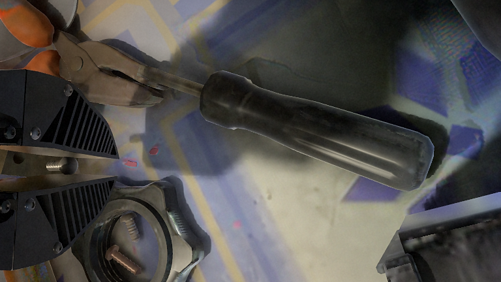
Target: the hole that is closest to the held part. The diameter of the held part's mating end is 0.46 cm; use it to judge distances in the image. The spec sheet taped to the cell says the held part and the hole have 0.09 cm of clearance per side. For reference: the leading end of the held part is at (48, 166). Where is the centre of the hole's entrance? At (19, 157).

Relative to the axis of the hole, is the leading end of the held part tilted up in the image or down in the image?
down
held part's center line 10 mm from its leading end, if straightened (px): (64, 171)
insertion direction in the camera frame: [-0.90, -0.20, 0.38]
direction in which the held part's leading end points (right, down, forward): [-0.86, 0.05, 0.51]
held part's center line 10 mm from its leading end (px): (62, 165)
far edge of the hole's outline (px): (24, 159)
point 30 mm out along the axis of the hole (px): (67, 172)
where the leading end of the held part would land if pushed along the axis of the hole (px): (17, 156)
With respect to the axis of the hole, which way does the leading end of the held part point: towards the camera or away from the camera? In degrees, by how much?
away, 12 degrees
